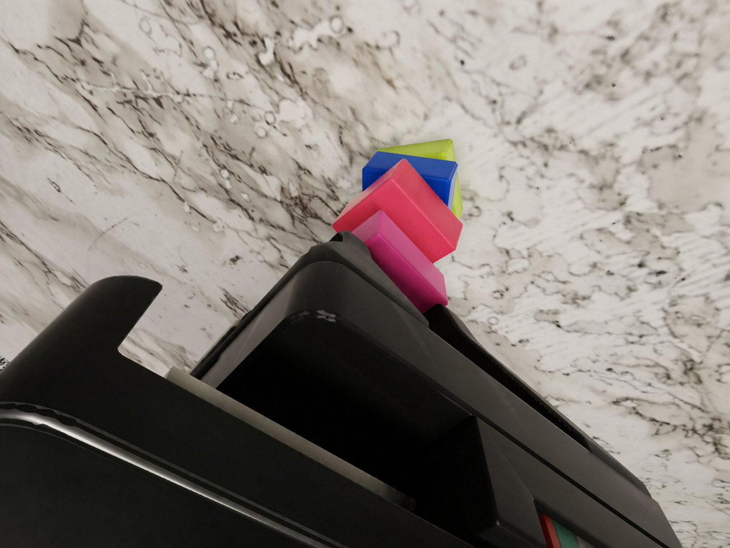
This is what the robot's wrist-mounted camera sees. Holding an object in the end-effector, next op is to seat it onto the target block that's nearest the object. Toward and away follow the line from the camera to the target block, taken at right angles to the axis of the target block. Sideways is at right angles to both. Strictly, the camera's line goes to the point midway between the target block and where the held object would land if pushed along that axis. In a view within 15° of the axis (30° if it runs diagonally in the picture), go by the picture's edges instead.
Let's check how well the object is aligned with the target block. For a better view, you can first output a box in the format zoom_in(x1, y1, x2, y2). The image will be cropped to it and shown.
zoom_in(240, 170, 490, 420)
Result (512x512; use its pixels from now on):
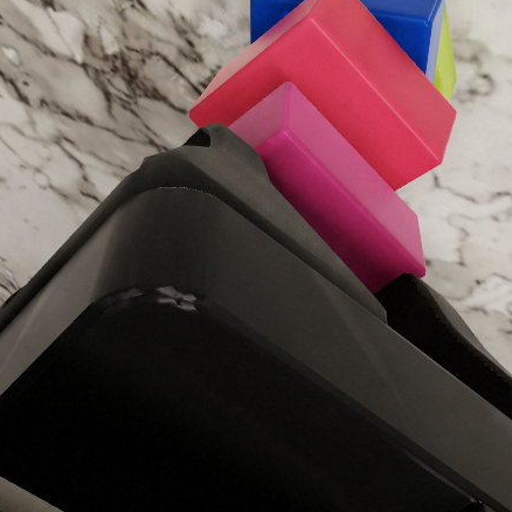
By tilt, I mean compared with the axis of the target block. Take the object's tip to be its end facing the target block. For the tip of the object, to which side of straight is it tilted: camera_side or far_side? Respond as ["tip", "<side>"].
["tip", "far_side"]
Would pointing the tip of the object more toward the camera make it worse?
No
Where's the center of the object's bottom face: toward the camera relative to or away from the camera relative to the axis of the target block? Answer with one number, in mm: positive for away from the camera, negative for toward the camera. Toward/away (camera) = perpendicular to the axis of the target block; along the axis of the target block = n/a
4.9
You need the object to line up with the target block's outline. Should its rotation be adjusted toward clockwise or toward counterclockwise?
It should be adjusted toward counterclockwise.
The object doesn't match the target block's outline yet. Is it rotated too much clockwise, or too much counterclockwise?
It's rotated too much clockwise.
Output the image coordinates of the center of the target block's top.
(309,139)
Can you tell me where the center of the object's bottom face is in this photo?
(278,206)
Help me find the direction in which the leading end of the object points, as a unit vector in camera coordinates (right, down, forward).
[0.06, -0.55, 0.83]
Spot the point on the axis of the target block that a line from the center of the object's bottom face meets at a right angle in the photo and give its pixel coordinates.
(286,182)
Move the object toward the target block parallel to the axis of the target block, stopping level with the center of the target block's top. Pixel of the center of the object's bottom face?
(301,162)
